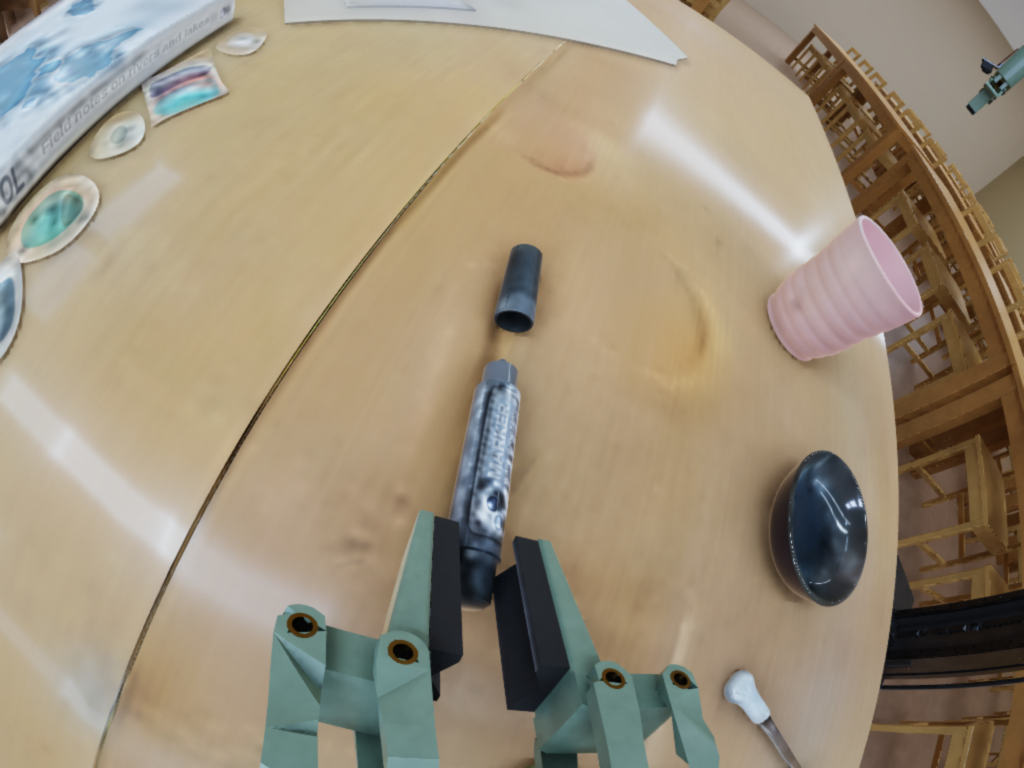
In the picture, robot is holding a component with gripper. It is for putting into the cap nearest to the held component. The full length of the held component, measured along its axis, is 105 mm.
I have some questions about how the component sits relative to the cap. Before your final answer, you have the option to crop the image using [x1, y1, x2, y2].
[400, 270, 660, 530]
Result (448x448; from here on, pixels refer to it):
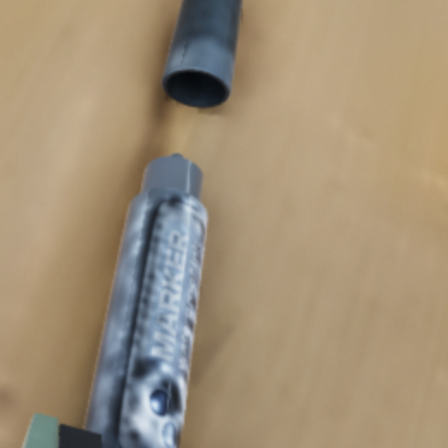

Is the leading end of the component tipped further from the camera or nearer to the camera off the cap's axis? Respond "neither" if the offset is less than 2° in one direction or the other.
Further

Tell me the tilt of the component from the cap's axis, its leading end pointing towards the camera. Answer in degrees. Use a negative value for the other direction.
-15

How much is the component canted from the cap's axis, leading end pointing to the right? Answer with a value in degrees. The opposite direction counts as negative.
-1

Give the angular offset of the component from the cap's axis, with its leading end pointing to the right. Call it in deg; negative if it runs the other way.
-1

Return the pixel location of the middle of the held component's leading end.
[177, 155]

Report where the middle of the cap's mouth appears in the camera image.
[195, 89]

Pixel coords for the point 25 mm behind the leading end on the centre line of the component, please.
[164, 232]

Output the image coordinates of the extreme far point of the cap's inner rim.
[192, 105]

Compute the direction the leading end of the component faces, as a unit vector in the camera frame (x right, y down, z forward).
[0.10, -0.75, 0.65]

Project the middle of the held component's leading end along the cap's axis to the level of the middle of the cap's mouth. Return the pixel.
[191, 84]

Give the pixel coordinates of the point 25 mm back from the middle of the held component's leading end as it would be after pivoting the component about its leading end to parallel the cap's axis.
[160, 245]
